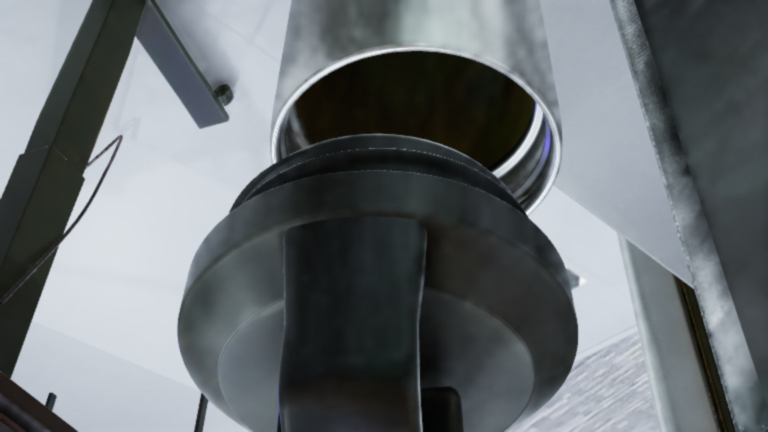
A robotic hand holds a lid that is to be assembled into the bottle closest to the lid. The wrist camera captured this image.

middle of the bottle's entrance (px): (415, 163)
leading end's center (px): (379, 244)
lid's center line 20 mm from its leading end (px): (377, 317)
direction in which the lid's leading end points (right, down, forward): [0.02, -0.69, 0.72]
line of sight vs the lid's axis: 45.8°

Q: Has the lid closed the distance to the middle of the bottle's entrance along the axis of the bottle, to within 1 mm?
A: no
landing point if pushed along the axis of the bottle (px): (383, 128)

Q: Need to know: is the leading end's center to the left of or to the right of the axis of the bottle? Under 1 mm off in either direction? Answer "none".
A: left

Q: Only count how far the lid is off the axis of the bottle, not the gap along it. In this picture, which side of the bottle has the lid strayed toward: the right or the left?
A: It has strayed toward the left.

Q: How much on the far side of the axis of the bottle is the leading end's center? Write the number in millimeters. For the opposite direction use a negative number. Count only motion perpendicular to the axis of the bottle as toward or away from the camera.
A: -11.5

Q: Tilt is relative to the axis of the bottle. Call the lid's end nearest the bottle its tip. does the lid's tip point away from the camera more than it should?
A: yes

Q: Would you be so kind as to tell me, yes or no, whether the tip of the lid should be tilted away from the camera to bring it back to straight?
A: No

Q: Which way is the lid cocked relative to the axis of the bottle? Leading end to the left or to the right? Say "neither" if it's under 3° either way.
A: neither

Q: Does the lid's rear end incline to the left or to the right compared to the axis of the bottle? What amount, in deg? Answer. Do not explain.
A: 0.4° right
